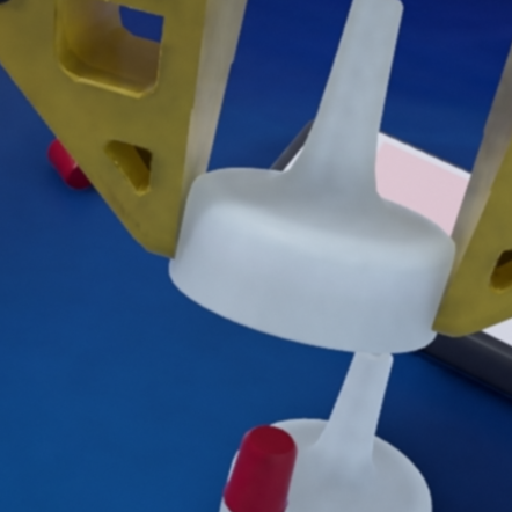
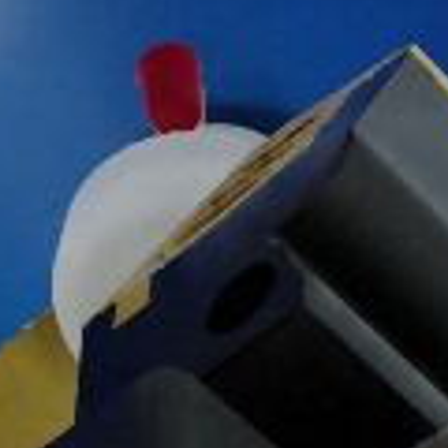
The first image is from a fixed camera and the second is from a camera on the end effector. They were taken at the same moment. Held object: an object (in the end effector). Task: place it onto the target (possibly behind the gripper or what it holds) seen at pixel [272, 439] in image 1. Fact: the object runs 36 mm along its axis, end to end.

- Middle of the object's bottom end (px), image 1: [302, 299]
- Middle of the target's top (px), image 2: [177, 119]
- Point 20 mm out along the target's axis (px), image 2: [197, 228]
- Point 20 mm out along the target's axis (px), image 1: [308, 310]
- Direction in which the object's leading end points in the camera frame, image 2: [0.14, -0.53, 0.84]
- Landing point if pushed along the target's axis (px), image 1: [262, 445]
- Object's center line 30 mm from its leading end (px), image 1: [366, 49]
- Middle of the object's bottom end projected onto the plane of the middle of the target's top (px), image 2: [180, 130]
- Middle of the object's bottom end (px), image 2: [203, 253]
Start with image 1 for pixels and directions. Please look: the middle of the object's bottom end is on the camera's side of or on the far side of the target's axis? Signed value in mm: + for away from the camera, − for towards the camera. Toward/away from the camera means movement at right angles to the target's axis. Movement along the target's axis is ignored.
-1.6
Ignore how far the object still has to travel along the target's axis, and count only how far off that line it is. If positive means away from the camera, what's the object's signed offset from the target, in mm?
-1.6 mm
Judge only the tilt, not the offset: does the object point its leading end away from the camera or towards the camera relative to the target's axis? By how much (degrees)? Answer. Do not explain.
Towards, 15°
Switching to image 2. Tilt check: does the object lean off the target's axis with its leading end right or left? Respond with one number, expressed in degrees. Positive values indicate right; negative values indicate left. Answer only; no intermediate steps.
+10
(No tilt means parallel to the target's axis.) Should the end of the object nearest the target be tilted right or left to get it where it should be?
left
